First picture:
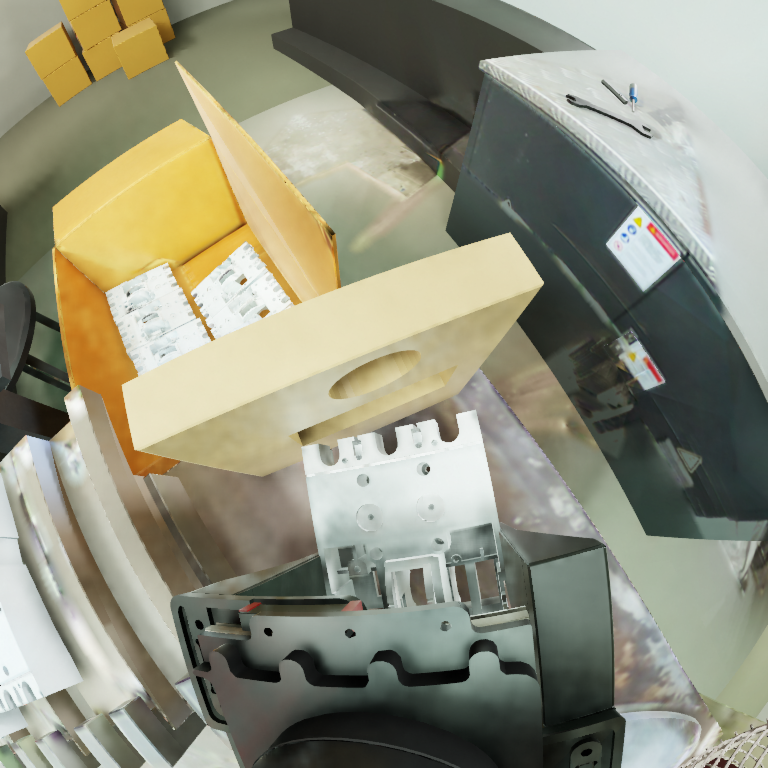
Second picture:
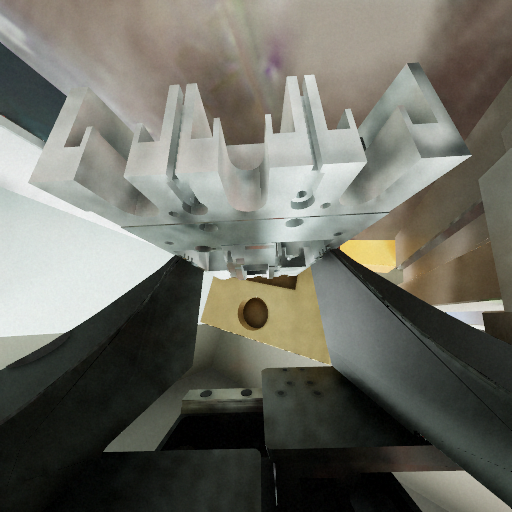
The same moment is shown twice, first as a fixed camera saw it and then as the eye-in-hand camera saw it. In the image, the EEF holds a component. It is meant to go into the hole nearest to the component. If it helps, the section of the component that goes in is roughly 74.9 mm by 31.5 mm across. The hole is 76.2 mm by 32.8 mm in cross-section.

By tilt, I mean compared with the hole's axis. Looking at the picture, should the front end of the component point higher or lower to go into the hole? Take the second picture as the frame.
lower
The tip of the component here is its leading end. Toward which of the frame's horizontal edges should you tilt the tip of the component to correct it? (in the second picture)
Toward the bottom edge
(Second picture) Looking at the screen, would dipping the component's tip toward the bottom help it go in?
Yes
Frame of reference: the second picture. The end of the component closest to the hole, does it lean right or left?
It leans left.
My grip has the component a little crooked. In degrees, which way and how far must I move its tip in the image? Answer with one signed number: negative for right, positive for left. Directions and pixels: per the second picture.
-13°
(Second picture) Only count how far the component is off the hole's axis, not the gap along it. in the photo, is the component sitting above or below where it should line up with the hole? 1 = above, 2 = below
1
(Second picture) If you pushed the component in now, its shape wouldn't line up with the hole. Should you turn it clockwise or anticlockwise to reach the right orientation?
Turn it clockwise.
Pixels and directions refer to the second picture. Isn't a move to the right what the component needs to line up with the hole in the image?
Yes
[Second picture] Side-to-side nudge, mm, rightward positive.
2 mm
